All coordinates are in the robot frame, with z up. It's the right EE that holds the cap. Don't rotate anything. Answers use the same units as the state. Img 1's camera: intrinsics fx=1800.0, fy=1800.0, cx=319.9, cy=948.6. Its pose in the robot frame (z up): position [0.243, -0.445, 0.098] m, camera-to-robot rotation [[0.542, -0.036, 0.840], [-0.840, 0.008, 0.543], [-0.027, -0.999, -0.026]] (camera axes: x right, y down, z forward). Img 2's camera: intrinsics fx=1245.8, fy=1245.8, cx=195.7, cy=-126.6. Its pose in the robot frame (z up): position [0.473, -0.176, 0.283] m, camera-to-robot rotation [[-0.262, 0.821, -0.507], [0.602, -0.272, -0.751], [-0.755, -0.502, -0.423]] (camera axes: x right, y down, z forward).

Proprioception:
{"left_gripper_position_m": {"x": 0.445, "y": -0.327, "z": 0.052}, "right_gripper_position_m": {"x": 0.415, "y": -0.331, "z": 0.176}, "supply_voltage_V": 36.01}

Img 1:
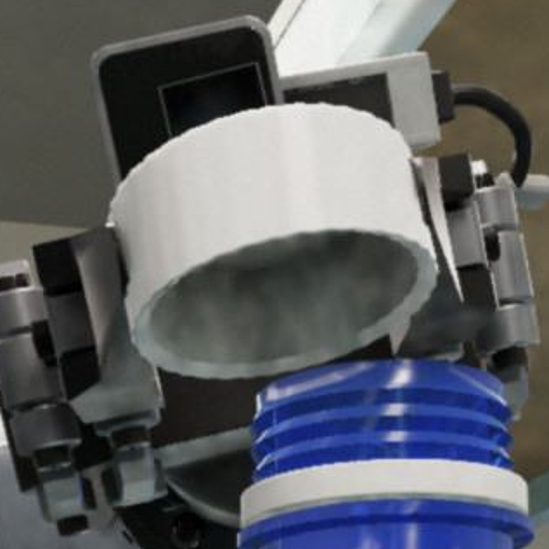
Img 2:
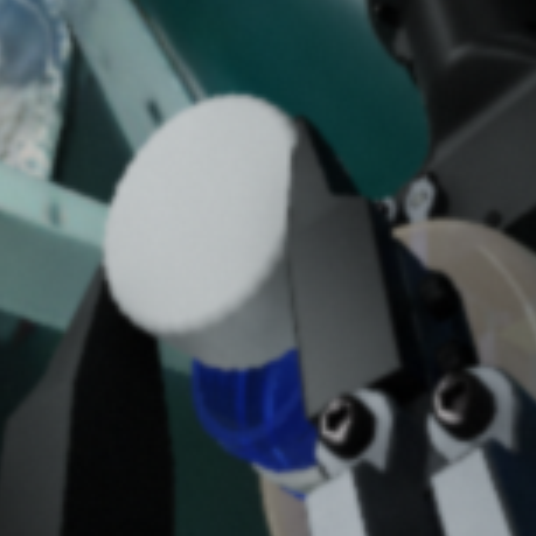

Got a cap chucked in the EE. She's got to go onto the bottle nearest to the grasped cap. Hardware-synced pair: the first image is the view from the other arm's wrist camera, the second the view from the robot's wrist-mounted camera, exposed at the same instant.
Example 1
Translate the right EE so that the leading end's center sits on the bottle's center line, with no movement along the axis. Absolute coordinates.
{"x": 0.426, "y": -0.337, "z": 0.176}

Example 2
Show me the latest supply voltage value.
36.01 V

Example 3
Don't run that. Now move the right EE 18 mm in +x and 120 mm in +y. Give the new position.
{"x": 0.433, "y": -0.211, "z": 0.176}
